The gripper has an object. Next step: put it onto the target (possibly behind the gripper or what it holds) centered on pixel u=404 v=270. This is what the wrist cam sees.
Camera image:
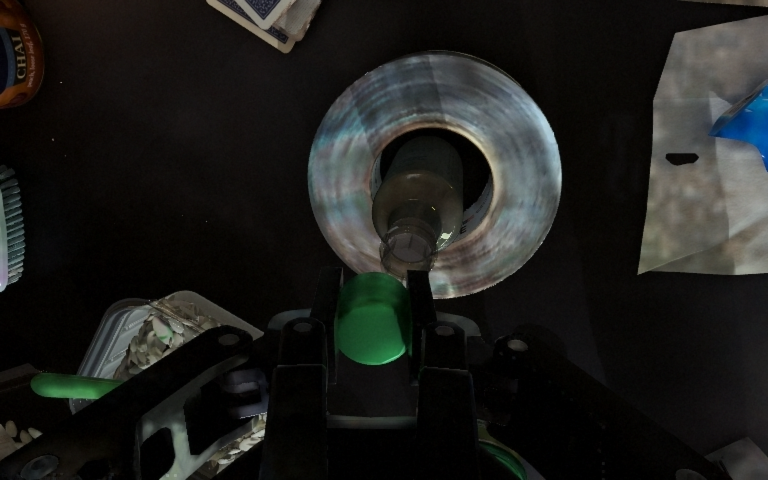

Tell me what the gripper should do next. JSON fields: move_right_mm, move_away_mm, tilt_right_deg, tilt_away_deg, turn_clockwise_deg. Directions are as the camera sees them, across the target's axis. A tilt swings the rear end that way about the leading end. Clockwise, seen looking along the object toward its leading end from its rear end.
{"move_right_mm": 7.8, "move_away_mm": 1.5, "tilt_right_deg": -9, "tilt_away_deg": 0, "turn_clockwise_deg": 0}
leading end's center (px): [373, 303]
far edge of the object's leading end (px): [366, 332]
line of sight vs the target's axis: 27°
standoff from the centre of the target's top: 34.0 mm
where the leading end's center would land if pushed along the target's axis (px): [386, 261]
